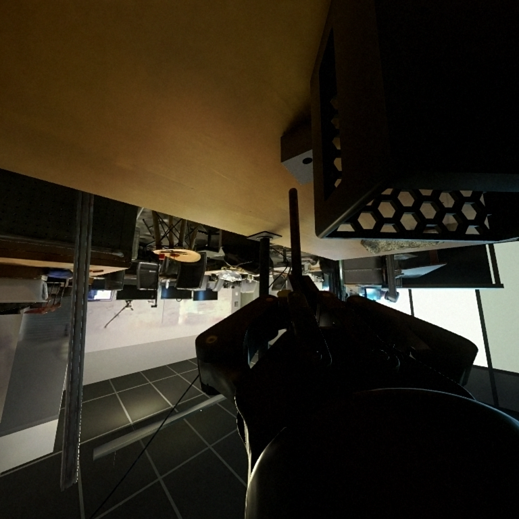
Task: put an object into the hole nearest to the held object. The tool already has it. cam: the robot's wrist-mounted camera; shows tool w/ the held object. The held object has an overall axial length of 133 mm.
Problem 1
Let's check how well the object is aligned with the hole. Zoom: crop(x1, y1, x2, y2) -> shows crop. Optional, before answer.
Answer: crop(250, 140, 350, 240)
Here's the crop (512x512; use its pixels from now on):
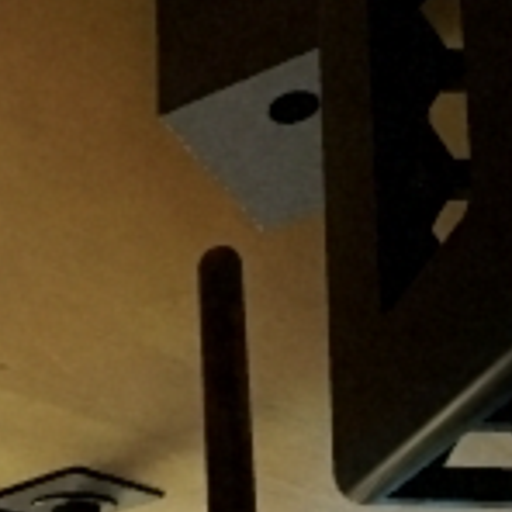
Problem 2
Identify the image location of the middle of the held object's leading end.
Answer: (219, 256)
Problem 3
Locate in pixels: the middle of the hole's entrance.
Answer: (293, 107)
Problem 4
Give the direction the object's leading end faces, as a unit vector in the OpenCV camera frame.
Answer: [0.01, -0.95, 0.31]
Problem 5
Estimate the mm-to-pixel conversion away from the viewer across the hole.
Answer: 3.1
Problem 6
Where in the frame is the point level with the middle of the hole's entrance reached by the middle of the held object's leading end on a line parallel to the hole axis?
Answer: (217, 115)
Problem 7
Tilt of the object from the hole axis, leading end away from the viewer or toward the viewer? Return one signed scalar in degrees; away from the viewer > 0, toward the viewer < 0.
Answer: 8.3
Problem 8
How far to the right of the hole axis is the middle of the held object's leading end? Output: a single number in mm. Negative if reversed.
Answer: -16
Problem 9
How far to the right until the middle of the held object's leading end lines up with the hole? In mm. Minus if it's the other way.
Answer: 16
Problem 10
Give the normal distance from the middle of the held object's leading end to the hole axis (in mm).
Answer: 16 mm
